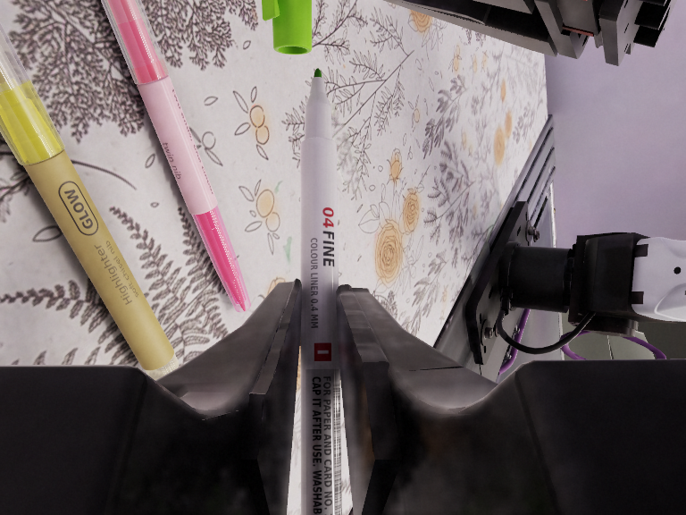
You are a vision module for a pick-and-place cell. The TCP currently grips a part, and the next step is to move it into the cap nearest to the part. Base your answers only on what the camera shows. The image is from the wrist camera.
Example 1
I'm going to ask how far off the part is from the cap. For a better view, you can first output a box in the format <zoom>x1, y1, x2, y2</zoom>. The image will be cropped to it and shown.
<zoom>240, 10, 400, 170</zoom>
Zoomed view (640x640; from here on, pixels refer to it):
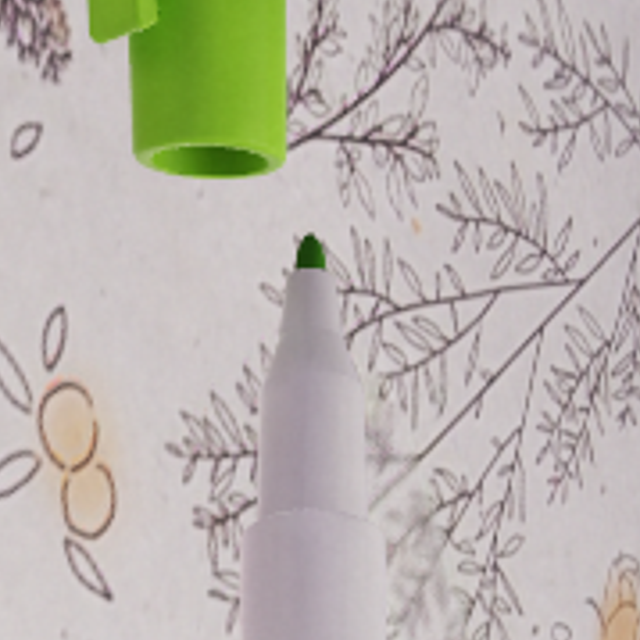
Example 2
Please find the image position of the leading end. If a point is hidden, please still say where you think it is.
[310, 234]
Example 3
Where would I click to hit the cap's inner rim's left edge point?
[151, 159]
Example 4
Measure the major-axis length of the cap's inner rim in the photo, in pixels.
115
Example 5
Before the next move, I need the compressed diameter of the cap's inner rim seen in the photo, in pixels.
28
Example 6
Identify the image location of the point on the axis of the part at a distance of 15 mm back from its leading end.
[311, 425]
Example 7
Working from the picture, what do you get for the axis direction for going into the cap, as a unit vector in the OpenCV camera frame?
[0.00, -0.99, -0.13]
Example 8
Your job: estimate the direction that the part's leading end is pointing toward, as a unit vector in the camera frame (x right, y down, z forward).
[-0.02, -0.98, 0.20]
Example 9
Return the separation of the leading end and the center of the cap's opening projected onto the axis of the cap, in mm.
5.2
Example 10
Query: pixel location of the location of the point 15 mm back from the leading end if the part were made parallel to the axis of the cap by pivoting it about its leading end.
[311, 444]
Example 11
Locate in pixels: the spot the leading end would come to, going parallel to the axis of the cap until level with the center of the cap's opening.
[309, 160]
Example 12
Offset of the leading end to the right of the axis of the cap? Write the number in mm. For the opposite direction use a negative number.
7.3
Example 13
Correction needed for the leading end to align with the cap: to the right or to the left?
left
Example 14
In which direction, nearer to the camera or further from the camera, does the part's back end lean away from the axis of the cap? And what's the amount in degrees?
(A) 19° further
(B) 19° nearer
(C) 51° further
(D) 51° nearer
B
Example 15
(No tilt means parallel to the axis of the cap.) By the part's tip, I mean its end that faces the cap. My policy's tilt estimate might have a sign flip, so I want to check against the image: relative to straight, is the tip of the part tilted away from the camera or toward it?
The tip is tilted away from the camera.
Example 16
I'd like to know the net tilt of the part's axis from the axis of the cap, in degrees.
19
